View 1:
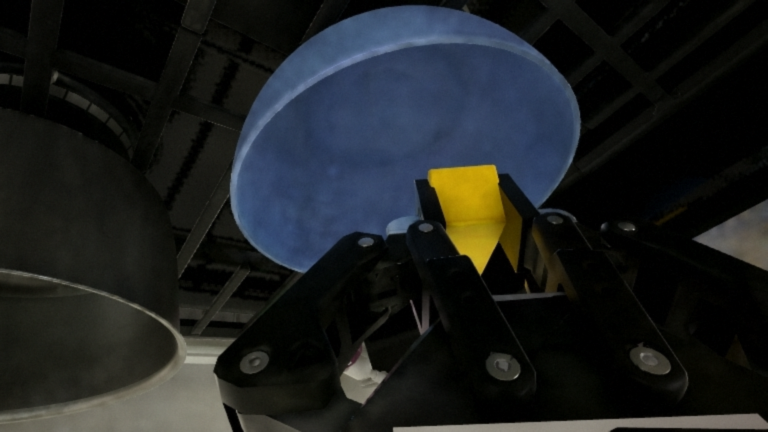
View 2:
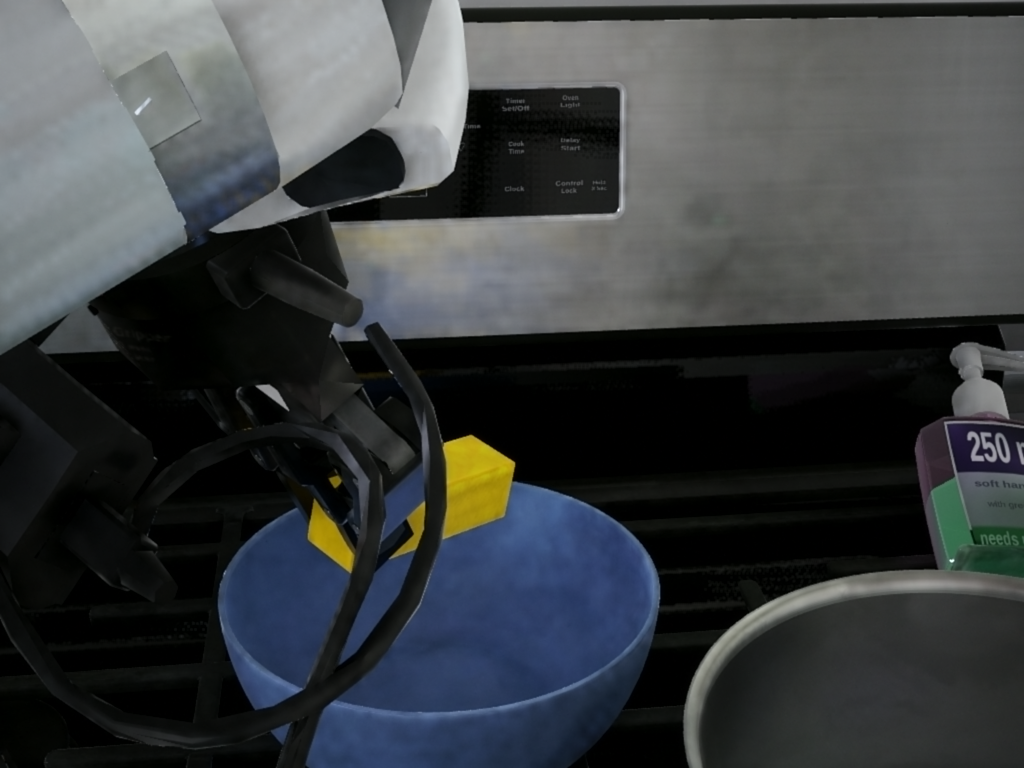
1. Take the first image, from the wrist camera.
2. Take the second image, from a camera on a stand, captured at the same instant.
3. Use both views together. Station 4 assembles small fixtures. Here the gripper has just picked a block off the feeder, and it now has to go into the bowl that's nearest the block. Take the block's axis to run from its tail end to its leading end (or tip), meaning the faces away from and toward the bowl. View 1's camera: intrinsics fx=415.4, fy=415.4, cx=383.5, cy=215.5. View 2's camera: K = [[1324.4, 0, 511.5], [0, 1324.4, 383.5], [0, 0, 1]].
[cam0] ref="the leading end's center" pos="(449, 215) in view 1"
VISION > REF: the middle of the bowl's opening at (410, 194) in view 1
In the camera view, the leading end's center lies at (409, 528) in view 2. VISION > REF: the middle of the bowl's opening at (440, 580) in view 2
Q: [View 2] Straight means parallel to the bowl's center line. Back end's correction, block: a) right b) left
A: b
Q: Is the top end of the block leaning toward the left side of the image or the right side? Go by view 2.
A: Right side
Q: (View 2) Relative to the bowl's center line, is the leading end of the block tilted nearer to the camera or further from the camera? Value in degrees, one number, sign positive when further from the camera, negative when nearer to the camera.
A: +1
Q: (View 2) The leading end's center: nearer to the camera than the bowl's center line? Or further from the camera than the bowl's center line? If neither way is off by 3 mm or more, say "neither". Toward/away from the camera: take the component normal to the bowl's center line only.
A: further
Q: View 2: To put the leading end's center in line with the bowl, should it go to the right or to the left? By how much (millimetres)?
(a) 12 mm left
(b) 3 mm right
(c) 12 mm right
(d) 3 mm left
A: c
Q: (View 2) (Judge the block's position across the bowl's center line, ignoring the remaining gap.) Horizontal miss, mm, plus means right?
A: -12 mm
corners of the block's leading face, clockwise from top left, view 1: (428, 168), (495, 163), (464, 248), (417, 252)
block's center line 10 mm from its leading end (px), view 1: (452, 234)
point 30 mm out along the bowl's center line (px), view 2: (439, 513)
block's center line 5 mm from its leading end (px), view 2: (411, 517)
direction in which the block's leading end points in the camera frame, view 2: [-0.18, 0.89, 0.42]
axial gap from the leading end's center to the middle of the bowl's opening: 18 mm
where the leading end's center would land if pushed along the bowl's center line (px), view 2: (410, 568)
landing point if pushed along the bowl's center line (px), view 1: (439, 186)
